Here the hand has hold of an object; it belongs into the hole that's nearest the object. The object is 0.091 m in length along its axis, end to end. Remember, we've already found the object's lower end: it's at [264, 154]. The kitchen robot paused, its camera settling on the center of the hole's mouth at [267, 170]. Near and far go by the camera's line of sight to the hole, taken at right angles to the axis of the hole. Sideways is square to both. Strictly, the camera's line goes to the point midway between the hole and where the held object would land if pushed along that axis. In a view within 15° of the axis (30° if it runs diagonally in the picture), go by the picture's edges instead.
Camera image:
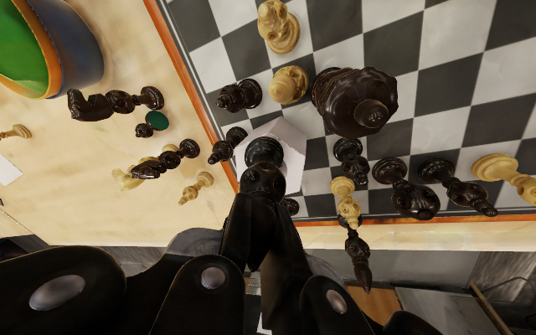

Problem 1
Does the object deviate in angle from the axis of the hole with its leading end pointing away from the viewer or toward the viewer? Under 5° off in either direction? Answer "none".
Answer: Away
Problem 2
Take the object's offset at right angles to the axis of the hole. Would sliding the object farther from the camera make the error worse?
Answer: No
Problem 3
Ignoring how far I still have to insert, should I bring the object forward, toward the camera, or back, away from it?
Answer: I should bring it back.
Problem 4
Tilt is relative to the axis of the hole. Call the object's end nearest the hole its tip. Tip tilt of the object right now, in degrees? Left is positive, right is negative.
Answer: +10°
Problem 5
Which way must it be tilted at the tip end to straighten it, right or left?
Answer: right
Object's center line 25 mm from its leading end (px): [263, 169]
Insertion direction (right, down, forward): [0.22, -0.49, 0.84]
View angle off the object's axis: 23°
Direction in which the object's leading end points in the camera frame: [0.01, -0.47, 0.89]
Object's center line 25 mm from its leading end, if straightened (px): [255, 170]
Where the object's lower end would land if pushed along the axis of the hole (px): [266, 152]
